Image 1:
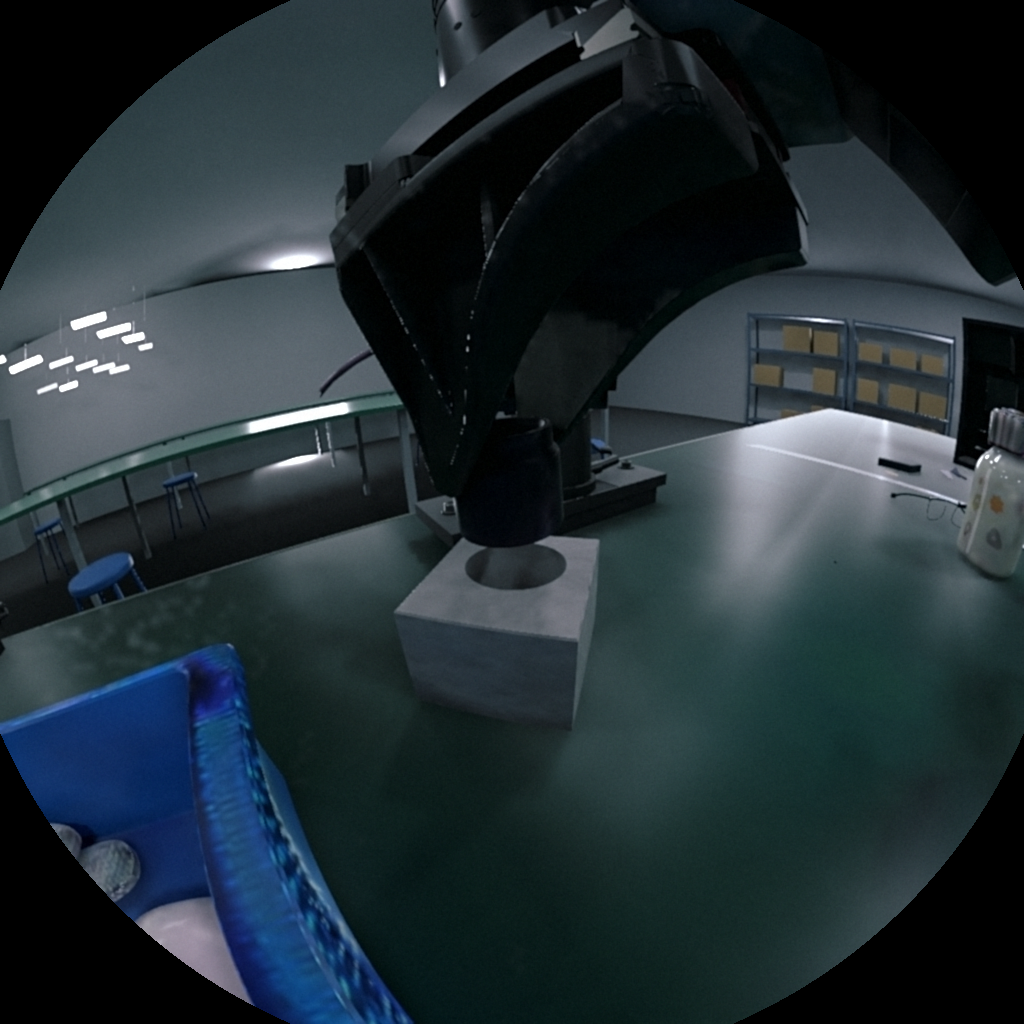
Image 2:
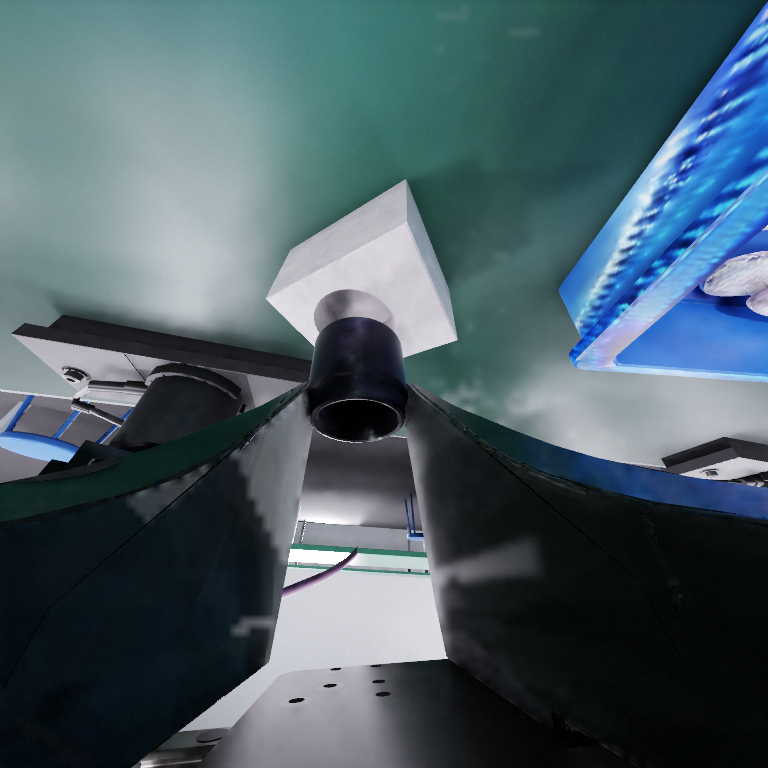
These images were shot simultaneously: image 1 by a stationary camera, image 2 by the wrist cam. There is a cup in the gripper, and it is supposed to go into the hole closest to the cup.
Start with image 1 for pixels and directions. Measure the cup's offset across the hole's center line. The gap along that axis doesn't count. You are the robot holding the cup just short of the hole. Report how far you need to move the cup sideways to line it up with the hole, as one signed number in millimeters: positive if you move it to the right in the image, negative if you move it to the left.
+0.7 mm
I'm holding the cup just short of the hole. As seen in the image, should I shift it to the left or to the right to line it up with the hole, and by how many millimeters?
To the right, 0.7 mm
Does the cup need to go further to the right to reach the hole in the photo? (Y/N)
Y
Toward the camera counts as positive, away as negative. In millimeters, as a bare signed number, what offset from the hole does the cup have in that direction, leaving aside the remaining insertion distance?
5.2
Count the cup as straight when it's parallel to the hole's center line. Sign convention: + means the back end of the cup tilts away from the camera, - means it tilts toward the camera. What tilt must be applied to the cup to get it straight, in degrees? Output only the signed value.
+3.8
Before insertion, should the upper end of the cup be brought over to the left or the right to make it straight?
right
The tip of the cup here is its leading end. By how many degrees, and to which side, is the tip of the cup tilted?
4.2° to the right
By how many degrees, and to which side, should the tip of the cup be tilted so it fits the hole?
4.2° to the left
